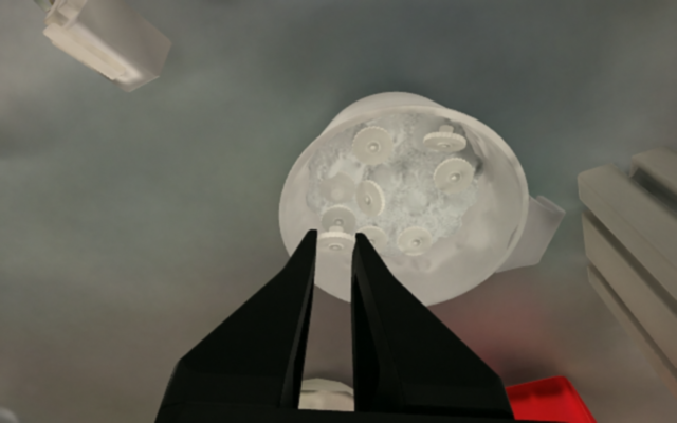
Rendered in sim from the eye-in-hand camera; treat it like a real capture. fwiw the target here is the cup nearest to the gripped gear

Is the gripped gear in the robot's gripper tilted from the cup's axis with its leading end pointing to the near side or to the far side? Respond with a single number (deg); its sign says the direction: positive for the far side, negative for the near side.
-25.9
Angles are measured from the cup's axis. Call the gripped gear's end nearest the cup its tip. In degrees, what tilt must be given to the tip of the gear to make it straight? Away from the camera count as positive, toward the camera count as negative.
+25.9°
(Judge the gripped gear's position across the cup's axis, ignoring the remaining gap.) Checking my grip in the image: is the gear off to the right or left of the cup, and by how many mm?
Left, 24 mm
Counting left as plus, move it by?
-24 mm
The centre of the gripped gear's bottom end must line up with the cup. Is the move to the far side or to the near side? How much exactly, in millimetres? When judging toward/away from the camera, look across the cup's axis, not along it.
Far side, 3 mm
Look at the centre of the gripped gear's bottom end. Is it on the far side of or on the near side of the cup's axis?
Near side
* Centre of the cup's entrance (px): (400, 226)
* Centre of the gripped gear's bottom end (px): (336, 229)
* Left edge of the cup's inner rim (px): (286, 233)
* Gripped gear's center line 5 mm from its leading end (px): (335, 241)
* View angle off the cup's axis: 36.7 degrees
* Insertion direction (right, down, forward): [0.03, -0.56, 0.83]
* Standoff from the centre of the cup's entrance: 4 mm
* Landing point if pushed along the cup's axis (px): (336, 223)
